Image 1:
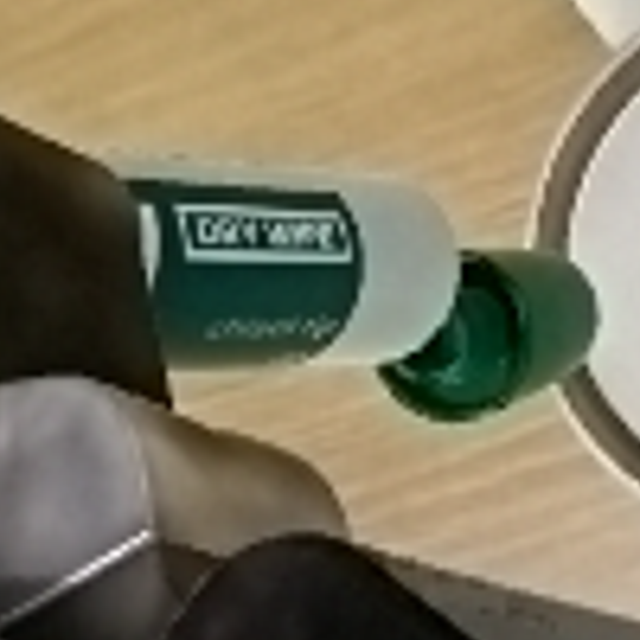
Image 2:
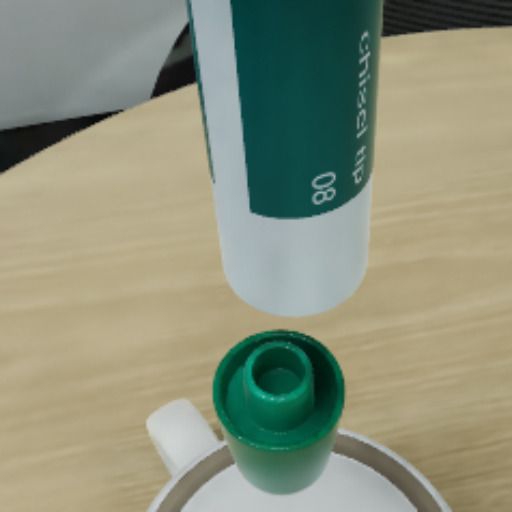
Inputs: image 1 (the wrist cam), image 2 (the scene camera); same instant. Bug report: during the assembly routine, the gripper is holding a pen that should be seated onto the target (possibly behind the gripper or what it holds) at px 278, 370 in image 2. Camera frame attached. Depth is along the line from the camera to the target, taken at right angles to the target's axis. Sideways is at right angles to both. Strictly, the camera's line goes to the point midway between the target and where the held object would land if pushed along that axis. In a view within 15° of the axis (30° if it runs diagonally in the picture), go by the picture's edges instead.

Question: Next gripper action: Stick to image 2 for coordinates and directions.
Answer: Swing the pen's rear end 4° closer to the camera, pivoting on its leading end. Move the pen 3 mm left and 8 mm closer to the camera. Then slide it straight on.
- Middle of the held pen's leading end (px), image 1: (376, 268)
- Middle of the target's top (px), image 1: (426, 341)
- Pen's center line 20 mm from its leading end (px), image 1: (259, 266)
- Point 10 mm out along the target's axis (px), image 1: (379, 351)
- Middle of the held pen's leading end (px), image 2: (295, 260)
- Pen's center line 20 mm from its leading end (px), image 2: (290, 143)
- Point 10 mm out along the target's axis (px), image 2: (276, 333)
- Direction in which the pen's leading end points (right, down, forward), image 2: [0.03, 0.64, 0.77]
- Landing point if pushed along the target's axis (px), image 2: (295, 316)
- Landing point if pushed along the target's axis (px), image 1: (441, 259)
